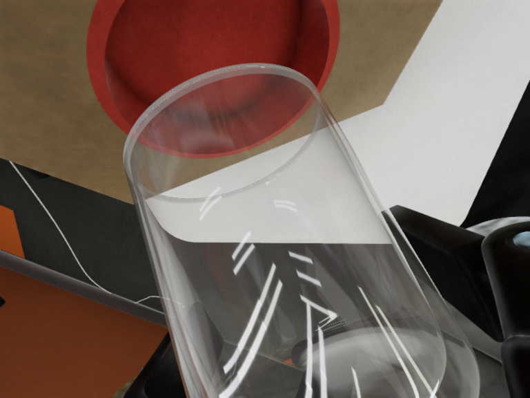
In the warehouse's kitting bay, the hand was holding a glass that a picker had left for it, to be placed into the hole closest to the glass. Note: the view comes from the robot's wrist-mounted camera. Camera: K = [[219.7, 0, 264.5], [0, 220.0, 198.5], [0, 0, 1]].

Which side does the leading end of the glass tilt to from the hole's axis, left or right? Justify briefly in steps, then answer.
Leading end at (233, 152)
50 mm back along its center line: (282, 264)
If it were straight, that would be at (275, 266)
The difference has a component of 6.8 px right
At about 2.77 px/mm, that's 6.8 / 2.77 = 2.5 mm
Its back end leans asin(2.5 / 50) = 3° that way, so its leading end points left
Answer: left
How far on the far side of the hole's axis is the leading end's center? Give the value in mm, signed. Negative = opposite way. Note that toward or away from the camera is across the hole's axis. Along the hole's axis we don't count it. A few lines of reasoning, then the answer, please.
Leading end at (233, 152), hole at (231, 92)
Gap along the axis ≈ 18.1 mm
Pushed straight in, it lands at (221, 119)
Its miss has a component of 21.5 px away from the camera
Scale that way ≈ 1.71 px/mm
Offset = 21.5 / 1.71 = 12.6 mm
Answer: 12.6
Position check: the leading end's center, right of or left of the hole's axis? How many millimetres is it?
left, 8.1 mm
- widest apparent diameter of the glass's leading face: 207 px
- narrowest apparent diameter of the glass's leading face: 122 px
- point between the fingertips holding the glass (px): (292, 269)
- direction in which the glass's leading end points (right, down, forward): [-0.39, -0.87, 0.30]
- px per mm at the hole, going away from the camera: 2.0
